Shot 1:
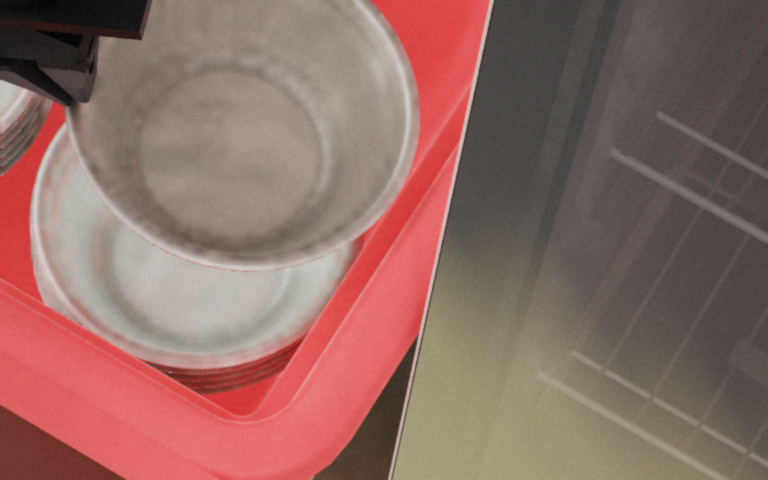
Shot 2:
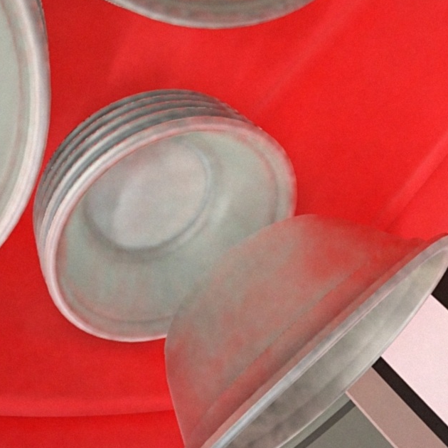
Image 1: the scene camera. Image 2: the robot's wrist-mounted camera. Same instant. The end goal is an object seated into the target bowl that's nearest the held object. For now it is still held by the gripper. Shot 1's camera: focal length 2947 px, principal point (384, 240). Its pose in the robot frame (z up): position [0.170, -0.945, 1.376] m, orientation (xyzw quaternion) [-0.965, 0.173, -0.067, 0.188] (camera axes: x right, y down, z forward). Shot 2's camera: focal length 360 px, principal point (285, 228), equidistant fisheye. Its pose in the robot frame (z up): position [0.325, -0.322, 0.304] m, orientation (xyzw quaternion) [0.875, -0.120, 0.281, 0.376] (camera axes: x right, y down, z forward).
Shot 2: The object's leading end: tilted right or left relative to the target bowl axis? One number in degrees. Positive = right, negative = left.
-4
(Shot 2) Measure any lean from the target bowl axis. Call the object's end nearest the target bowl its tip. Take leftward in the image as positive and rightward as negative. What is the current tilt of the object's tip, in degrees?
4°
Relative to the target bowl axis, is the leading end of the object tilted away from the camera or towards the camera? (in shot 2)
towards
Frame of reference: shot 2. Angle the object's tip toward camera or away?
away
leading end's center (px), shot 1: (228, 154)
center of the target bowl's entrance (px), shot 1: (200, 210)
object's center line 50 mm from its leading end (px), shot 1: (242, 107)
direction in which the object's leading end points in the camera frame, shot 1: [-0.17, 0.37, 0.92]
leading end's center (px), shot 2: (251, 295)
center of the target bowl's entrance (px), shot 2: (186, 251)
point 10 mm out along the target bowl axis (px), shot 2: (194, 263)
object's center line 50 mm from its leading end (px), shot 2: (327, 374)
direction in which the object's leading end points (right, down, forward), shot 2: [-0.65, -0.59, 0.48]
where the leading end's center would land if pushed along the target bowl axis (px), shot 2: (207, 236)
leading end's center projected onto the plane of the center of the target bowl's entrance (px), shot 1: (226, 195)
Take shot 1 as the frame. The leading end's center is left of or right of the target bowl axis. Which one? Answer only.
right
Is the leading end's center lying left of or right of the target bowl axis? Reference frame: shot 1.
right
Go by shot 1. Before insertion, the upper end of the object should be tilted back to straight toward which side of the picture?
Left
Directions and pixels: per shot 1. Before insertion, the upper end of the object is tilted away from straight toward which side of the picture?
Right
